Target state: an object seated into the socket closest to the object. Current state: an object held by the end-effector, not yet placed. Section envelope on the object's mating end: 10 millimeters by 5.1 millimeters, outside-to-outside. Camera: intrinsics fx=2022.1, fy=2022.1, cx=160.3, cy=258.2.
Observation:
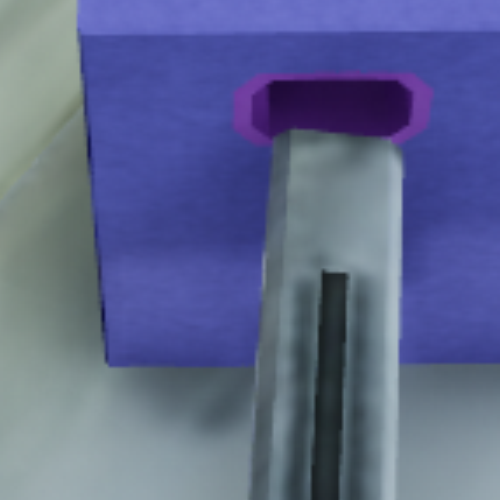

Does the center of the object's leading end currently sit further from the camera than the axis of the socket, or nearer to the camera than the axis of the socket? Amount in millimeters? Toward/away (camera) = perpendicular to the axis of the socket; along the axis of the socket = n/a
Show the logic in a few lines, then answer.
Leading end at [336, 153], socket at [331, 109]
Gap along the axis ≈ 5.5 mm
Pushed straight in, it lands at [333, 96]
Its miss has a component of 12.1 px nearer to the camera
Scale that way ≈ 7.5 px/mm
Offset = 12.1 / 7.5 = 1.6 mm
Answer: Nearer, 1.6 mm
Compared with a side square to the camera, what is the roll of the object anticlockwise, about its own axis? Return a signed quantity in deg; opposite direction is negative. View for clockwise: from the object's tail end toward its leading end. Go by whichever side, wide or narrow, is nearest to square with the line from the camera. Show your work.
Across its leading end, its midline runs from [272, 146] to [400, 160]
Square to the camera, that would run from [272, 151] to [401, 156]
So it's rolled about 6° clockwise
Answer: -6
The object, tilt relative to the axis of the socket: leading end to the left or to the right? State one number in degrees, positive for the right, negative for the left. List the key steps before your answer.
Leading end at [336, 153]
20 mm back along its center line: [326, 370]
If it were straight, that would be at [349, 379]
The difference has a component of 22.1 px to the left
At about 13.88 px/mm, that's 22.1 / 13.88 = 1.6 mm
Its tail end leans asin(1.6 / 20) = 5° that way, so its leading end points to the right
Answer: 5
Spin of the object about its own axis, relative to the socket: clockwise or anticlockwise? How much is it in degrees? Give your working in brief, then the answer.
Across its leading end, its midline runs from [272, 146] to [400, 160]
Matched to the socket, that would run from [272, 150] to [401, 157]
So it's rolled about 5° clockwise
Answer: Clockwise, 5 degrees
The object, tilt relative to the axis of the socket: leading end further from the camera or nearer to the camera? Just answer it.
Further
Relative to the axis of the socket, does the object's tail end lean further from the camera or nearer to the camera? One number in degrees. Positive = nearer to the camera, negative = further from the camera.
4
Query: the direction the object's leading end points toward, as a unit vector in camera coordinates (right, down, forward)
[0.09, -0.81, 0.58]
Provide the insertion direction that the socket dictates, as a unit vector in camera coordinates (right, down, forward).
[0.00, -0.85, 0.53]
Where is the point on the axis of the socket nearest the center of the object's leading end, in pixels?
[334, 165]
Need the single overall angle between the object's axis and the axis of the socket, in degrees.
6 degrees
